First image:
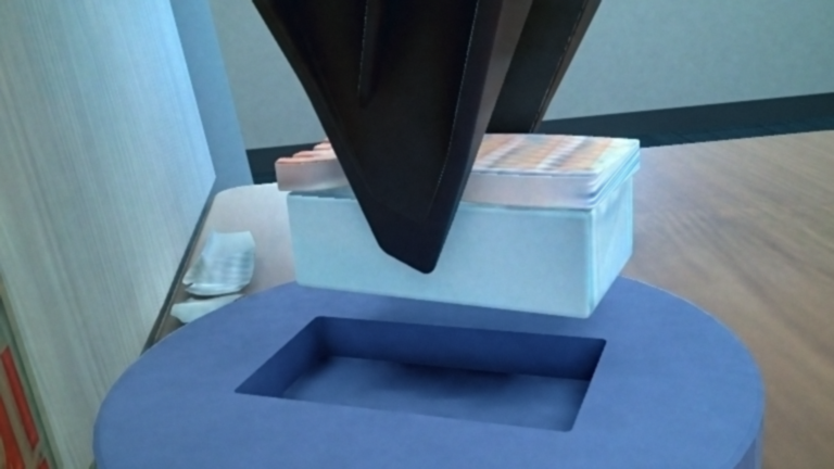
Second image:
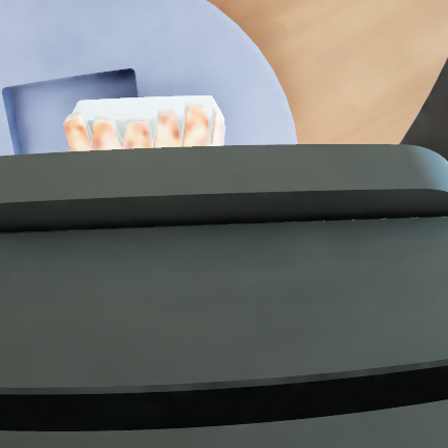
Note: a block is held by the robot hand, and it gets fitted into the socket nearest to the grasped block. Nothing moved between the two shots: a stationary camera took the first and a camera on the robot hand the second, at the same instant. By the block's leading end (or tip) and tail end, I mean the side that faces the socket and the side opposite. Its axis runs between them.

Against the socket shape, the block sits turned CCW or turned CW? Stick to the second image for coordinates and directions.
CW
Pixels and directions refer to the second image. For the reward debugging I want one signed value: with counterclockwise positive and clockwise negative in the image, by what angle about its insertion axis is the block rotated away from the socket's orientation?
-5°
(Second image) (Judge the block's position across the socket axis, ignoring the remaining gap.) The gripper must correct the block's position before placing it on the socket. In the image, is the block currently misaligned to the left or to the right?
To the right
